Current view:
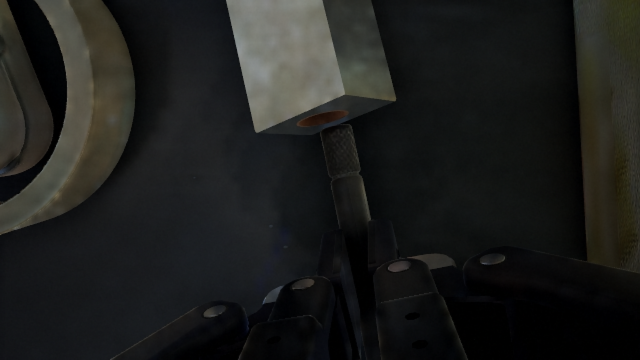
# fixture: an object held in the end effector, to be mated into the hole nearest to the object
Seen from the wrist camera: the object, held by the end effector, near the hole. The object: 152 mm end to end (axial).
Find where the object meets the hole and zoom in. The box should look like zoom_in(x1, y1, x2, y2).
zoom_in(270, 80, 420, 230)
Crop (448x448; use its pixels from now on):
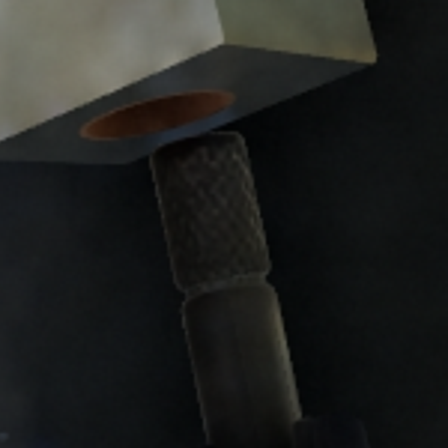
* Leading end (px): (195, 140)
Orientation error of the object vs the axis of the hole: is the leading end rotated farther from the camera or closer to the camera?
Closer
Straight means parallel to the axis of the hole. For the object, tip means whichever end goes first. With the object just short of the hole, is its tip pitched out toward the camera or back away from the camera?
Out toward the camera
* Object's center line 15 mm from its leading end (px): (226, 294)
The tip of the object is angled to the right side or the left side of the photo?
It is angled to the right side.
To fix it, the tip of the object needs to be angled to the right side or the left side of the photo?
It needs to be angled to the left side.
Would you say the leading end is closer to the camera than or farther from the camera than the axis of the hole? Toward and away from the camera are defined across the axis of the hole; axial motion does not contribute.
Farther
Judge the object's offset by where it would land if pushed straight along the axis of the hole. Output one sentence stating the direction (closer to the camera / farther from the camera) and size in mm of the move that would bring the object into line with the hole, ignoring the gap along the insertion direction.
Move it 8 mm closer to the camera.
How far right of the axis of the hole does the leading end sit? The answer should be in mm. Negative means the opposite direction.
+3
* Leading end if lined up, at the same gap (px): (160, 129)
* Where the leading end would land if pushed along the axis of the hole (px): (192, 127)
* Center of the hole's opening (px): (157, 115)
